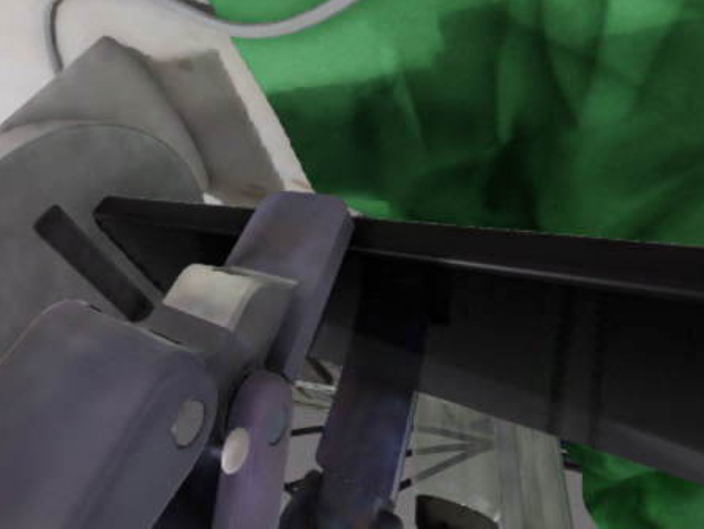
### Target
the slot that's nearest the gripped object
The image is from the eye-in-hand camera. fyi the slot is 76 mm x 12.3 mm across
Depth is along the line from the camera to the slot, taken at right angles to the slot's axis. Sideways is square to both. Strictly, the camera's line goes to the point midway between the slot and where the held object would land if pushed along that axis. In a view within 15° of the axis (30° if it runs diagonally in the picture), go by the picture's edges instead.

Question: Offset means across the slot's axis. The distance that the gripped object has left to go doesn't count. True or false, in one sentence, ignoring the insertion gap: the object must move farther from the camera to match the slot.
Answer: False, it must not move farther from the camera.
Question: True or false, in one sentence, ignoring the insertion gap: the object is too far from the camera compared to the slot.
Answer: True, it is too far from the camera.
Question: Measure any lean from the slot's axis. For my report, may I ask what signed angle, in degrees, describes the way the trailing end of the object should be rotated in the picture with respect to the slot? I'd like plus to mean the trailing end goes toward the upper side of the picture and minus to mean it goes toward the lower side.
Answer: -8.1°
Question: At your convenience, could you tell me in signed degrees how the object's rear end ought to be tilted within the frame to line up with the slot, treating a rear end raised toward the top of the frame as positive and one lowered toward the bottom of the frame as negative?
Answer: -8.1°
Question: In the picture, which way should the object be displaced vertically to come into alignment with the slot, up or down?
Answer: Down
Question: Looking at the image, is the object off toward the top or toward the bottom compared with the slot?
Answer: It's off toward the top of the image.
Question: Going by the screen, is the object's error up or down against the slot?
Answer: The error is up on the screen.
